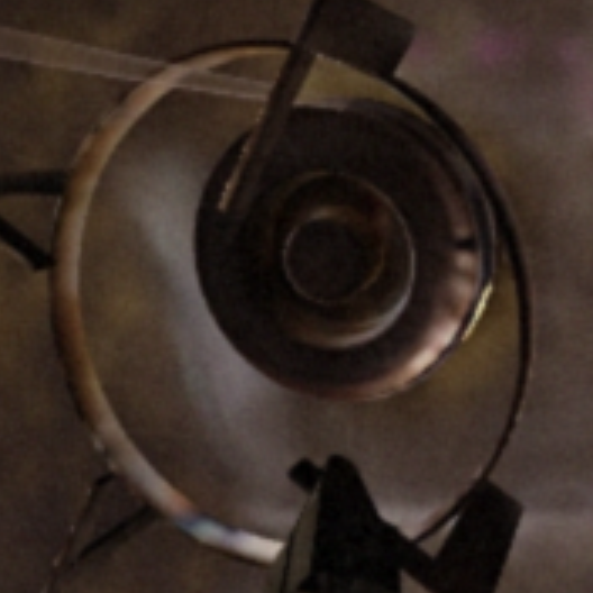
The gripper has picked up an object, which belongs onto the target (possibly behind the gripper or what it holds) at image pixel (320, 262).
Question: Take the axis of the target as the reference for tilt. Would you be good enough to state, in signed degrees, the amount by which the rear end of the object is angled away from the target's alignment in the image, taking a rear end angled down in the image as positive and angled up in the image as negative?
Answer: -5°
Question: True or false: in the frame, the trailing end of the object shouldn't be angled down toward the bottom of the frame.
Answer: False
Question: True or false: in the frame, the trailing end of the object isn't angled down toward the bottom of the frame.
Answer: True
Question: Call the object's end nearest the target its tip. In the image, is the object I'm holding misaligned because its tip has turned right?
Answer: Yes
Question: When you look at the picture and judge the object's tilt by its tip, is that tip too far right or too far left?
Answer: The tip is too far right.
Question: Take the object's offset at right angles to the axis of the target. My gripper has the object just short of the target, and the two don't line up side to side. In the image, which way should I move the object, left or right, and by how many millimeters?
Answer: Left, 8.8 mm
